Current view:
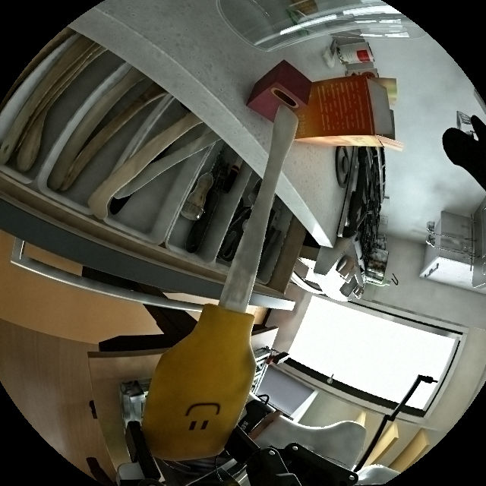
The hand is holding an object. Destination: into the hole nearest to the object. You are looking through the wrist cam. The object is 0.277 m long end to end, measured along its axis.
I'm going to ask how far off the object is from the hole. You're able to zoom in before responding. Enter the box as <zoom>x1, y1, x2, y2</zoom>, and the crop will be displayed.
<zoom>230, 70, 350, 190</zoom>
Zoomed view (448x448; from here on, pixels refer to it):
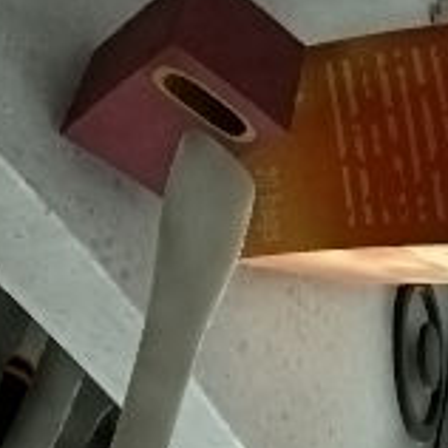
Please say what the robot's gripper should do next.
Swing the object's rear end 14° away from the viewer, pivoting on its leading end. Shift the object 7 mm to the left and 7 mm toward the viewer. Then push it straight in.
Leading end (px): (221, 155)
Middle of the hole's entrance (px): (205, 105)
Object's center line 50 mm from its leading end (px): (185, 290)
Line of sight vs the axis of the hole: 44°
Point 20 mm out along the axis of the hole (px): (189, 162)
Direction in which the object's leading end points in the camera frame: [0.28, -0.92, 0.26]
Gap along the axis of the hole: 9 mm
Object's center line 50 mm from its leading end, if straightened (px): (177, 325)
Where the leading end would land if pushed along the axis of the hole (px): (227, 131)
